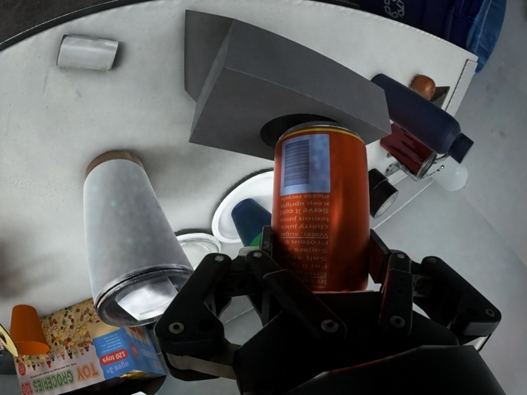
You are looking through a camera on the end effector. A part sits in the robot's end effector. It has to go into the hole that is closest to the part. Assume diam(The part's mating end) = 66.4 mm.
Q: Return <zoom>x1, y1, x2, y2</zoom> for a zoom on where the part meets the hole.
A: <zoom>170, 50, 480, 360</zoom>
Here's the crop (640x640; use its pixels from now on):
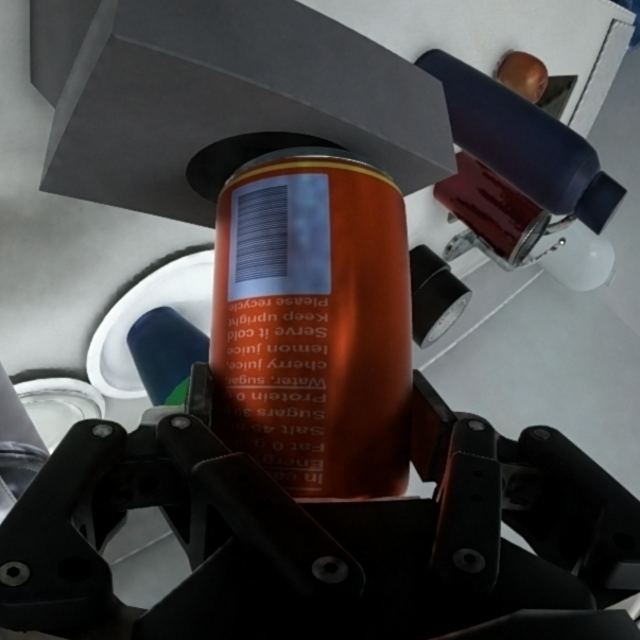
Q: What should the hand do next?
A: Move the part 0.0129 m to the left and 0.0078 m further from the camera. Then guide it straight in.
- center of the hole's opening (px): (275, 179)
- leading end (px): (310, 181)
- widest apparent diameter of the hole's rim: 180 px
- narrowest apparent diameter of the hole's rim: 83 px
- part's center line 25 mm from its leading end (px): (310, 247)
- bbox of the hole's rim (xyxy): [185, 131, 365, 214]
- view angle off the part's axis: 64 deg
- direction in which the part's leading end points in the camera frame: [0.07, -0.98, 0.21]
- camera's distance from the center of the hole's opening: 19.5 cm
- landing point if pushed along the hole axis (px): (310, 169)
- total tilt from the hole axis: 1 deg
